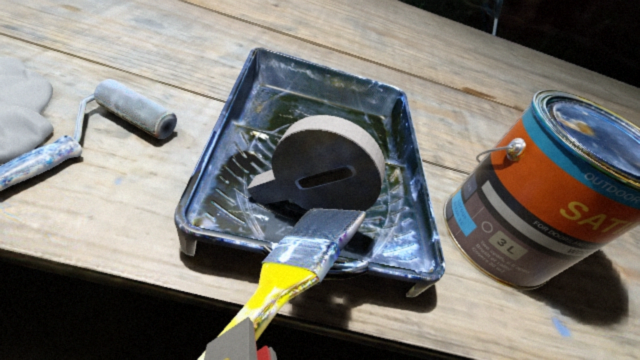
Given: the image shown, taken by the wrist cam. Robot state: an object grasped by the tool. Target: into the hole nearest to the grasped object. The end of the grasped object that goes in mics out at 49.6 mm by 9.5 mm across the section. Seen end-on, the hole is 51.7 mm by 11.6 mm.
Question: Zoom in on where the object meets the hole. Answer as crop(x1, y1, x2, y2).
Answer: crop(160, 60, 460, 360)
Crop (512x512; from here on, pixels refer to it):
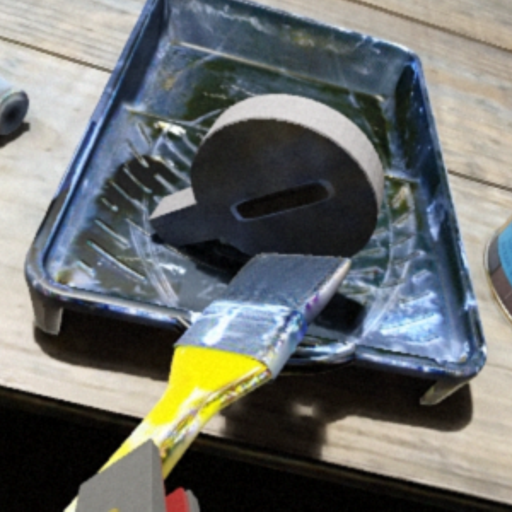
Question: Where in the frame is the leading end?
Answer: (303, 258)
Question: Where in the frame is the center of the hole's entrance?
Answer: (280, 201)
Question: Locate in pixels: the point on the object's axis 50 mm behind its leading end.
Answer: (245, 331)
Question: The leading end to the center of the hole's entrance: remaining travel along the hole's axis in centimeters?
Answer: 2.7 cm
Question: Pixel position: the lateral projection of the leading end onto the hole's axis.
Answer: (263, 239)
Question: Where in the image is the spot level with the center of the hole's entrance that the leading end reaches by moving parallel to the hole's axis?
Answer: (317, 219)
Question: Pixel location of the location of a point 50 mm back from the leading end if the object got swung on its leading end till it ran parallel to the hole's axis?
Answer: (270, 349)
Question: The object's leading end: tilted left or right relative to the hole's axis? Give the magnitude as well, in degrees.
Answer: right, 13°
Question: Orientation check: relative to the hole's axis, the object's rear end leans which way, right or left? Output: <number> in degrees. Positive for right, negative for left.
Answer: -13
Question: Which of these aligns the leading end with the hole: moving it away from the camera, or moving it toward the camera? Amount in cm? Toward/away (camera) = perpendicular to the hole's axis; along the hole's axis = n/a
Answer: toward, 0.2 cm
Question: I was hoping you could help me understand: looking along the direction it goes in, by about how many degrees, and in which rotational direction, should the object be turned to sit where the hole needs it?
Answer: 9° counterclockwise
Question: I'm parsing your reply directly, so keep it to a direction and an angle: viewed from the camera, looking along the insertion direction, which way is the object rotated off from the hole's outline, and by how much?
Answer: clockwise 9°
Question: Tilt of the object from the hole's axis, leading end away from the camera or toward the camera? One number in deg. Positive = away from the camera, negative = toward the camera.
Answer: 3
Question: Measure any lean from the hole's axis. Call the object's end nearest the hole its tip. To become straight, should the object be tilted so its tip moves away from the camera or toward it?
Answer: It should be tilted so its tip moves toward the camera.
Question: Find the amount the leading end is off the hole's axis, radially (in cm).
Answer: 2.0 cm
